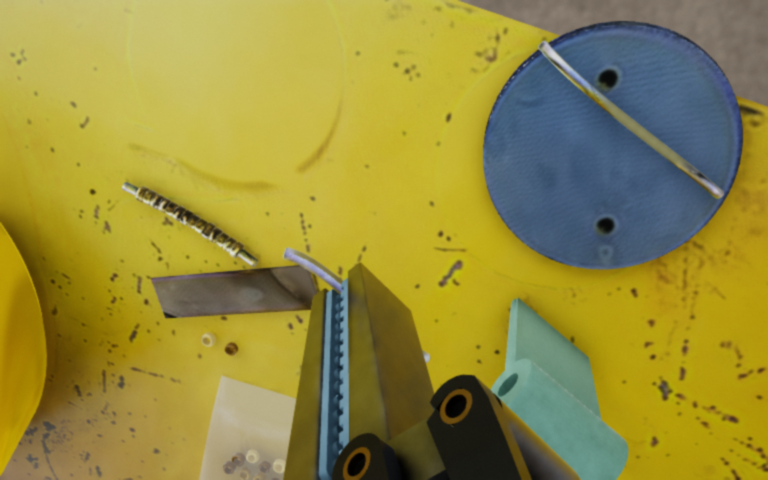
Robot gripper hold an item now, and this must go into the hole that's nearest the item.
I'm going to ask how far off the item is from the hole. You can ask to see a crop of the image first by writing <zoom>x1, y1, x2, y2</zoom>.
<zoom>410, 310, 580, 480</zoom>
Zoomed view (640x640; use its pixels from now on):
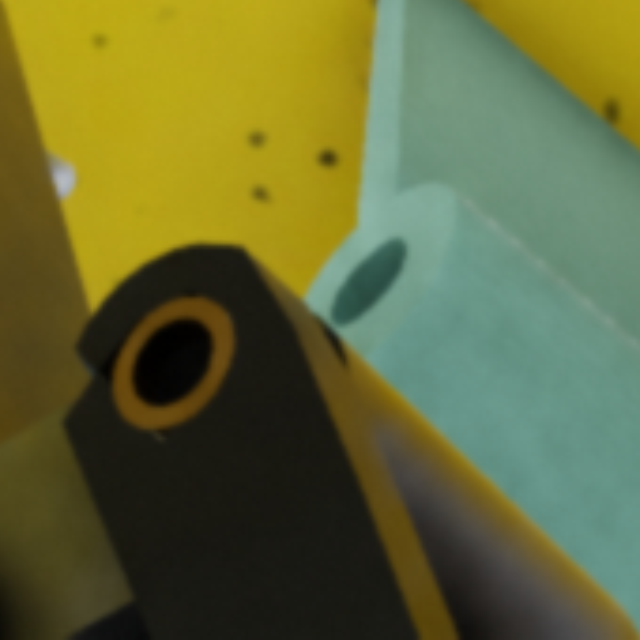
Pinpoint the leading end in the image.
(65, 186)
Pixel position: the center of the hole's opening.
(368, 282)
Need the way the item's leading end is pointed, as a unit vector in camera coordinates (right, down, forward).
[0.67, 0.61, 0.43]
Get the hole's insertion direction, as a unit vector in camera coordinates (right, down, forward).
[0.76, 0.64, 0.05]
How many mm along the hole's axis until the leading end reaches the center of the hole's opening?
25 mm
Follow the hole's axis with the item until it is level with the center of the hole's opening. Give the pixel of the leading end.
(294, 377)
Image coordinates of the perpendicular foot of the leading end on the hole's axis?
(140, 91)
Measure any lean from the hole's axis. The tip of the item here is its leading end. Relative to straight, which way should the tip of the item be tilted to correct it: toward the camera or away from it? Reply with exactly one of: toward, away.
toward
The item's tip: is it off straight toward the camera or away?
Away, by 23°.
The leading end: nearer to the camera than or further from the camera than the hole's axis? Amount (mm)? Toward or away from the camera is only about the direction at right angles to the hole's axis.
0 mm
